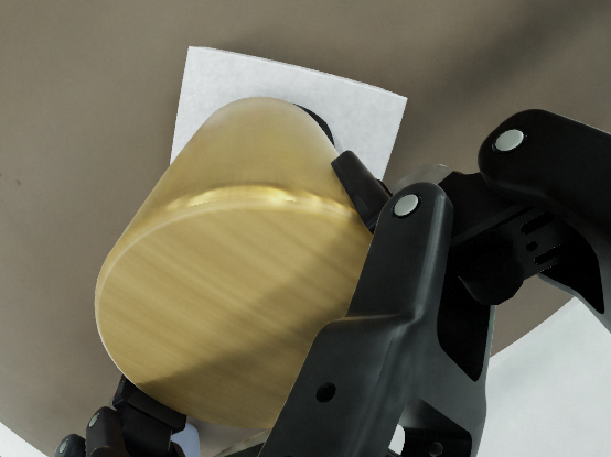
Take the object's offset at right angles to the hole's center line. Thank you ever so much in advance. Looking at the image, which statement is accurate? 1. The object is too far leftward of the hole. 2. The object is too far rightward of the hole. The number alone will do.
1

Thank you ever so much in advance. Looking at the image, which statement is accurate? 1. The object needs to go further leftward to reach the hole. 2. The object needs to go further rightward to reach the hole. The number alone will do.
2

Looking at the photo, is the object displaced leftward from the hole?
Yes

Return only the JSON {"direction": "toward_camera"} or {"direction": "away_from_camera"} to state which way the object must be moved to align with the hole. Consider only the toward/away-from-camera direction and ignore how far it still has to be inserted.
{"direction": "away_from_camera"}

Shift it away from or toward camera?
Away

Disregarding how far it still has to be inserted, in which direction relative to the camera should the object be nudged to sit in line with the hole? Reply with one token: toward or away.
away
